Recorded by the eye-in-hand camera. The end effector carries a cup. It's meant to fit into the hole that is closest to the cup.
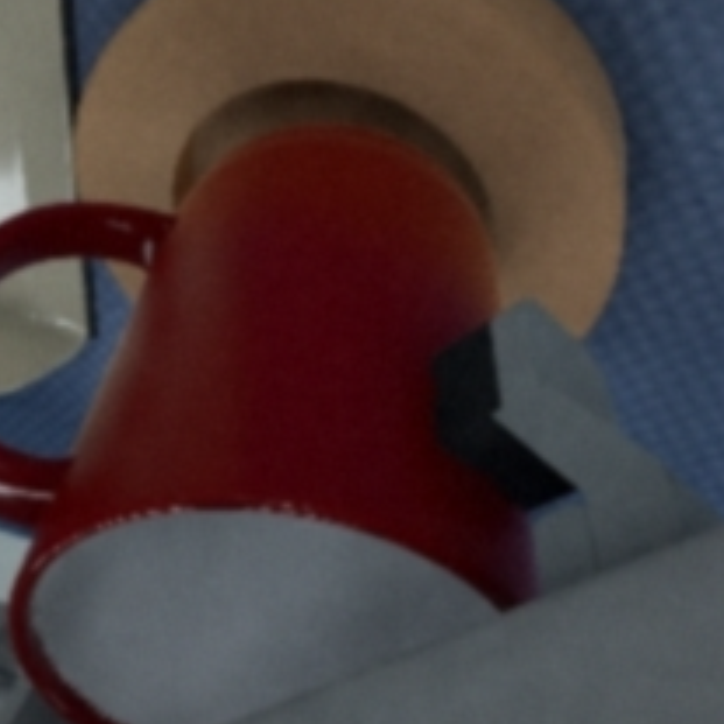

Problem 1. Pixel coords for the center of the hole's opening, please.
(326, 229)

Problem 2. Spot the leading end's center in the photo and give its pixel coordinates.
(329, 255)

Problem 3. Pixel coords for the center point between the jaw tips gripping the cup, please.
(289, 472)

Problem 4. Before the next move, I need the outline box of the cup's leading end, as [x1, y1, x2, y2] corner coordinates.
[182, 120, 483, 367]

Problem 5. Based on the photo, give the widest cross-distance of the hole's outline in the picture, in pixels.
330

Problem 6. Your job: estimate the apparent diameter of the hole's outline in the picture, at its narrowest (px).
259

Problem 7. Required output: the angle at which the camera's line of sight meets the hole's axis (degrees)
39

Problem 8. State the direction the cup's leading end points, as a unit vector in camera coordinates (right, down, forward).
[0.15, -0.62, 0.77]

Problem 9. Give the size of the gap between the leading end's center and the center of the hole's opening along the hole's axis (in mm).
9

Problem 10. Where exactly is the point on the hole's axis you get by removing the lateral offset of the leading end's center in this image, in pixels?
(316, 254)

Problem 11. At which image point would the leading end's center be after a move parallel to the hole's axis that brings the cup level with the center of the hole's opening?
(339, 230)

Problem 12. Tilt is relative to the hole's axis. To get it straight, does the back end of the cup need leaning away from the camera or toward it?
Away from the camera

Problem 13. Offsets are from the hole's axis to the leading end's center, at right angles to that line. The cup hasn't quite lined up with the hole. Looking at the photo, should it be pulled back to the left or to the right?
It should be pulled back to the left.

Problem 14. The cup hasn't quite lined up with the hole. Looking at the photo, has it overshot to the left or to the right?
It has overshot to the right.

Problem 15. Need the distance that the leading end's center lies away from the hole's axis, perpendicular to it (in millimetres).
3
